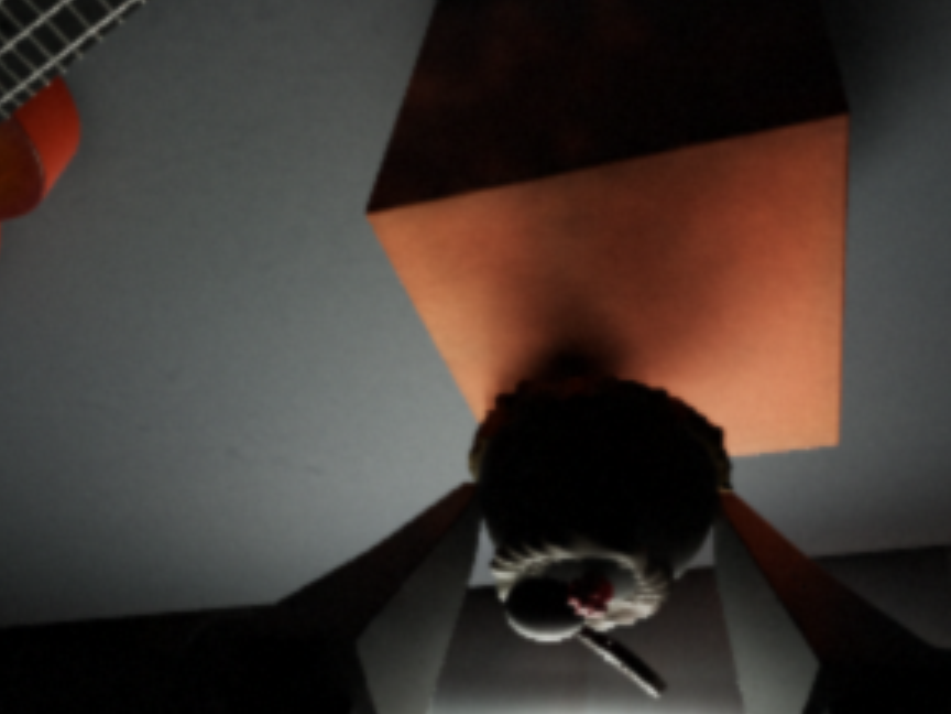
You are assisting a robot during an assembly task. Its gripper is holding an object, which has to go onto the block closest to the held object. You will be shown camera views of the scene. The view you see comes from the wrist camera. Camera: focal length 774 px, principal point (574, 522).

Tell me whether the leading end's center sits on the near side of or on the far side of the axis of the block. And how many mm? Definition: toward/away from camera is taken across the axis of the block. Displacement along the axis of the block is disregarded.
far side, 14.9 mm
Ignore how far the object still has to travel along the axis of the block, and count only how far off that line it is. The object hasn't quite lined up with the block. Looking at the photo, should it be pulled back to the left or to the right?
It should be pulled back to the right.
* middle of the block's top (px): (634, 345)
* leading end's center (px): (601, 464)
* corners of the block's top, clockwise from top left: (359, 211), (853, 107), (841, 446), (508, 482)
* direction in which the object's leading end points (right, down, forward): [0.08, -0.83, 0.56]
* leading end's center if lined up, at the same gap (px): (632, 426)
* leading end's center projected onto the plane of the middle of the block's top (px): (605, 385)
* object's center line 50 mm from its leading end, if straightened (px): (591, 648)
